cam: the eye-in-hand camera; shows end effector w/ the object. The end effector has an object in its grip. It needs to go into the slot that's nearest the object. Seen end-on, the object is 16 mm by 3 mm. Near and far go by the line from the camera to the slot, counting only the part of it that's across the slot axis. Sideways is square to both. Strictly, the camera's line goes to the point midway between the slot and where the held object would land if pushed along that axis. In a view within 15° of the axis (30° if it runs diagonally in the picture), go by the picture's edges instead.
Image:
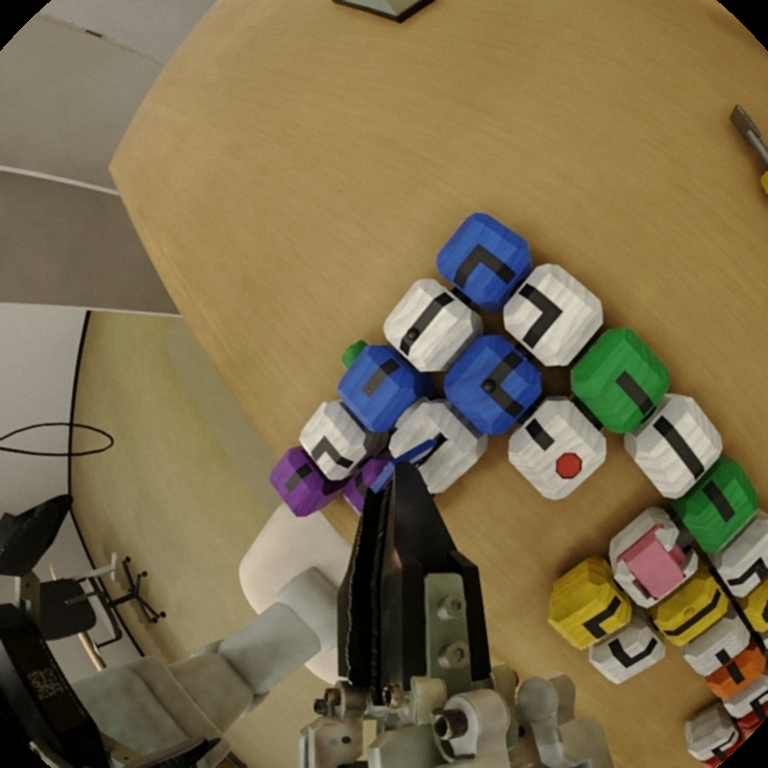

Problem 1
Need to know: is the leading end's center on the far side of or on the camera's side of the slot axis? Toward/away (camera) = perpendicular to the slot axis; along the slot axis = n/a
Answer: camera's side

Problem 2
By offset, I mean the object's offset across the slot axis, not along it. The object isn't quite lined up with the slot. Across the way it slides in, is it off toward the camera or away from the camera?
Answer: toward

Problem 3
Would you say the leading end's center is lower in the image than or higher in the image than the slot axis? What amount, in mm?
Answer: higher, 0.1 mm
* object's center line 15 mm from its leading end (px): [397, 469]
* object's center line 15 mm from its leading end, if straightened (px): [408, 462]
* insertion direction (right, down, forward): [0.46, -0.04, 0.89]
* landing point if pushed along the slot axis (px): [429, 450]
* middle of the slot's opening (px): [427, 451]

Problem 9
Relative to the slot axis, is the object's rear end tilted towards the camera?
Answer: no
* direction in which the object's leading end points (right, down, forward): [0.68, -0.23, 0.70]
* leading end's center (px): [425, 452]
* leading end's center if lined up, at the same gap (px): [424, 453]
